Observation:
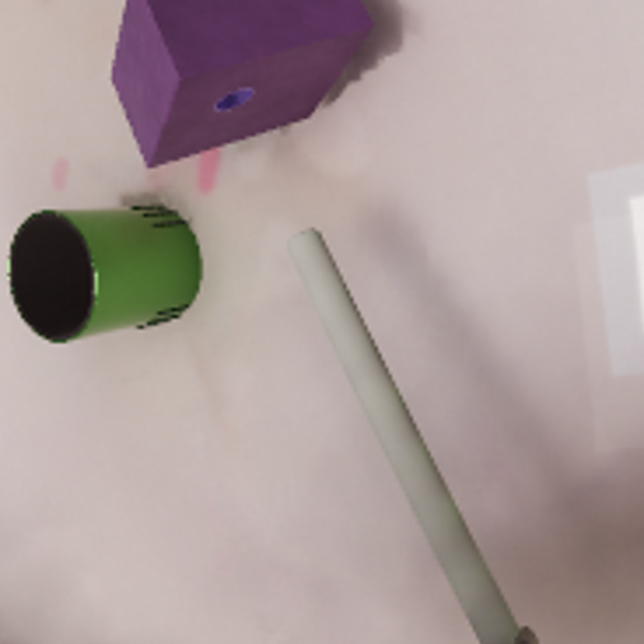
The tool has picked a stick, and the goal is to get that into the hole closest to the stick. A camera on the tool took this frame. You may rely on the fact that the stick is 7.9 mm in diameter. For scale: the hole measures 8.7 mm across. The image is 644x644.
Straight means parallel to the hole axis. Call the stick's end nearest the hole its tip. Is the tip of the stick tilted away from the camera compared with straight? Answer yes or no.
yes
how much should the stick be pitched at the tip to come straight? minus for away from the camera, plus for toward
+11°
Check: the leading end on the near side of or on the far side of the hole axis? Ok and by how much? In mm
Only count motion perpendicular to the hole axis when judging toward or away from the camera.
Can't tell exactly from this view: probably between 2.0 mm to the near side and 8.0 mm to the far side. A closer look or another angle would help.
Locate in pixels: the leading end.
(302, 237)
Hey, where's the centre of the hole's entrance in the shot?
(234, 100)
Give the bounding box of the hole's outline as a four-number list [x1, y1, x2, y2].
[215, 89, 252, 110]
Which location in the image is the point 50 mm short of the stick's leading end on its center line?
(406, 451)
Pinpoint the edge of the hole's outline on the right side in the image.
(252, 91)
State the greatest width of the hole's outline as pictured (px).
39 px
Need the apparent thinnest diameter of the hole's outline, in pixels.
14 px
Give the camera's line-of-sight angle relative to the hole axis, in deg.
70°
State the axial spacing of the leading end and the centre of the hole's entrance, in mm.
34.2 mm
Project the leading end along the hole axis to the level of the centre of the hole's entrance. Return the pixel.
(237, 101)
